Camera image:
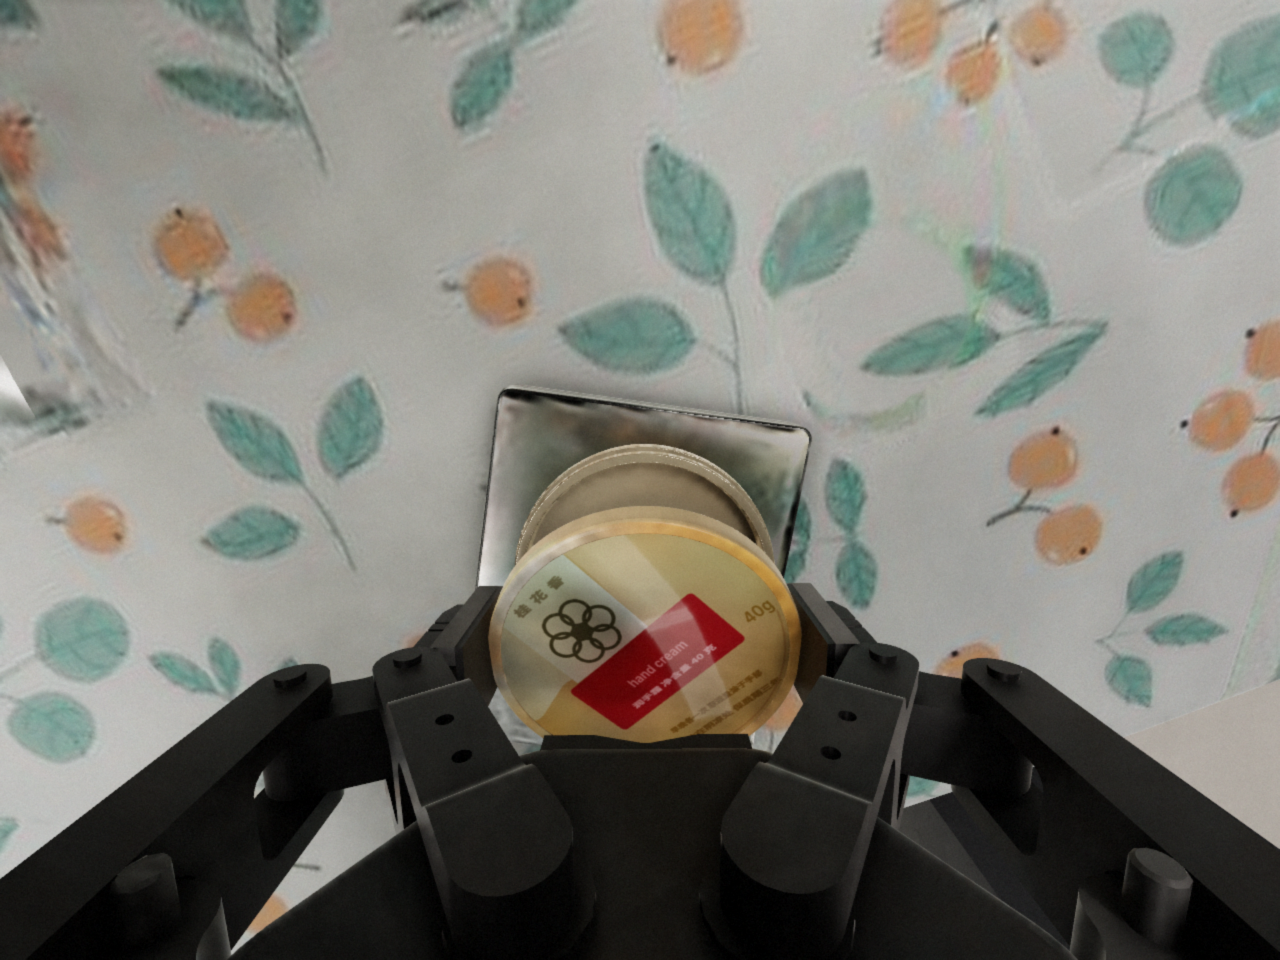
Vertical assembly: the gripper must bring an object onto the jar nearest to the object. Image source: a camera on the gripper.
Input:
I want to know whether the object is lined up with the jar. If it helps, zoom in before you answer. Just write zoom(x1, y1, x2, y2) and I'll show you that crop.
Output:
zoom(480, 390, 970, 880)
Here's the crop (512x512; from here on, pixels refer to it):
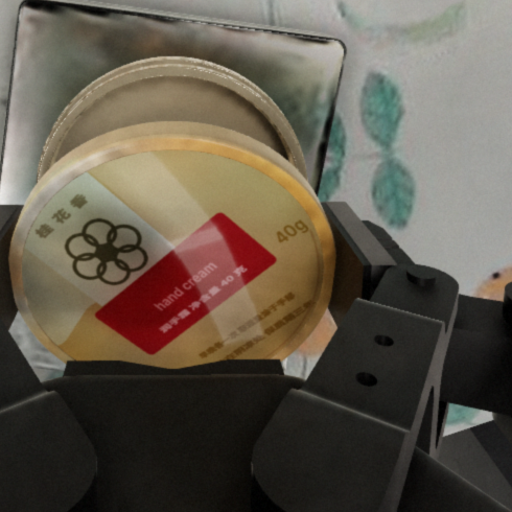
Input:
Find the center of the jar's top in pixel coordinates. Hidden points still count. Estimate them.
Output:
(172, 202)
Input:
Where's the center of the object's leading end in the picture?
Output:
(172, 260)
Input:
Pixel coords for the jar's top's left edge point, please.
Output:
(34, 207)
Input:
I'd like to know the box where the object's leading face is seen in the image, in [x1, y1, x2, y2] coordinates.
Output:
[16, 120, 329, 372]
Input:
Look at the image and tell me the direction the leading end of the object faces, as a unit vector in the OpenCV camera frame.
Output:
[0.00, -0.41, 0.91]
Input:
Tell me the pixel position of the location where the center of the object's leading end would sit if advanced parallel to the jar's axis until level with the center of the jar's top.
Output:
(171, 235)
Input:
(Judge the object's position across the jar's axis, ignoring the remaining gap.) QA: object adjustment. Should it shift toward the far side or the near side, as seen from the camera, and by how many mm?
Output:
Near side, 9.0 mm
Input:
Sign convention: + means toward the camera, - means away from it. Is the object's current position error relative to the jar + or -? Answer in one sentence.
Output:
The error is -.
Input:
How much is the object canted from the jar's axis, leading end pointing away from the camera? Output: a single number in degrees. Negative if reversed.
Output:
-15
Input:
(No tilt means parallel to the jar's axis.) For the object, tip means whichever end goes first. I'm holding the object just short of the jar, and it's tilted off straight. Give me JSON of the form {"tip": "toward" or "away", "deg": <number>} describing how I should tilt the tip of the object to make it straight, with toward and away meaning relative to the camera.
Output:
{"tip": "away", "deg": 15}
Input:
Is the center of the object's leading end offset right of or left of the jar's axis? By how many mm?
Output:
left, 0.6 mm
